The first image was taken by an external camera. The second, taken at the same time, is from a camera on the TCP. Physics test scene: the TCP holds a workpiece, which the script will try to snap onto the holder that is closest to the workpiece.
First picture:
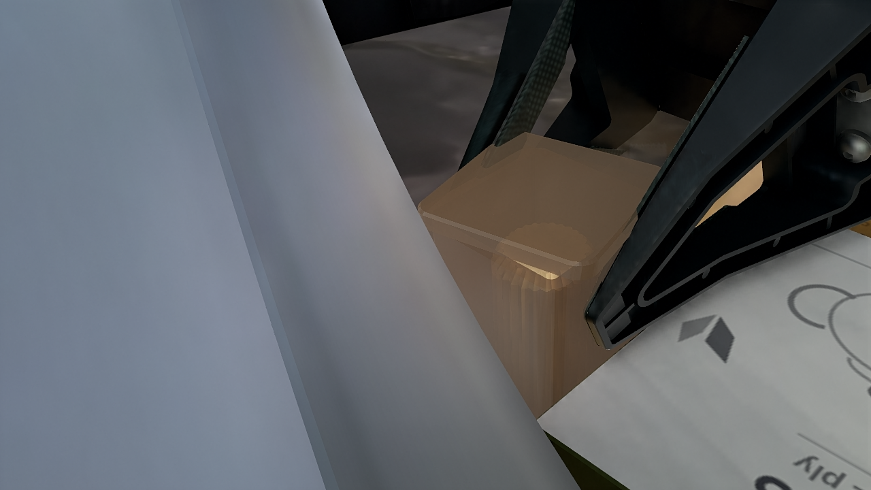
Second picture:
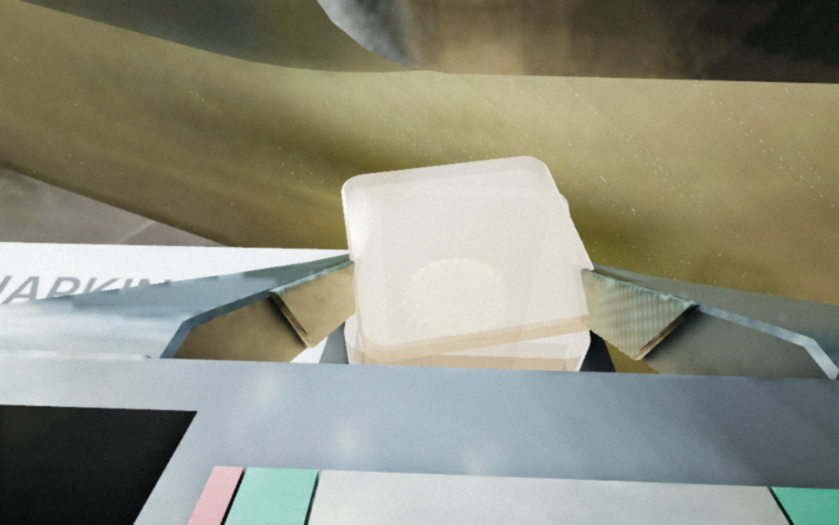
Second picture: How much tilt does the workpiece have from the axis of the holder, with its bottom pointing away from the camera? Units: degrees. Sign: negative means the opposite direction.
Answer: 0.6
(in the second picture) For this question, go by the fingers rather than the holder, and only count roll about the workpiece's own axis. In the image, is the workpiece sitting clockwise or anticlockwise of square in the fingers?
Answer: anticlockwise
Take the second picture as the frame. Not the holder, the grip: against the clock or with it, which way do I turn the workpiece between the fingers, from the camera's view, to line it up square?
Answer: with
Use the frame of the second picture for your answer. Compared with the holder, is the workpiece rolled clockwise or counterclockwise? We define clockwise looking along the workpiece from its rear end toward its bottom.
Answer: counterclockwise
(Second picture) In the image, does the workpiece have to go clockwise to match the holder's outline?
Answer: Yes.
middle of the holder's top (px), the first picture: [542, 209]
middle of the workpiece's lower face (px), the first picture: [543, 204]
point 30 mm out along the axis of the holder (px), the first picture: [542, 76]
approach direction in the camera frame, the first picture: [0.08, 0.80, 0.59]
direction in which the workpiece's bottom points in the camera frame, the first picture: [0.07, 0.80, 0.59]
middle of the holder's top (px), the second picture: [466, 260]
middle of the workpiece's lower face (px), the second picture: [463, 252]
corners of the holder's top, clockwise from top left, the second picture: [365, 182], [566, 188], [596, 361], [340, 351]
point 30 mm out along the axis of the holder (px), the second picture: [480, 120]
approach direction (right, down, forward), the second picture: [-0.01, 0.65, 0.76]
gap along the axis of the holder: 1.8 mm
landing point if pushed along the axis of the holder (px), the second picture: [462, 259]
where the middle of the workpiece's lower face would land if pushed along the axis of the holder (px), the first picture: [543, 211]
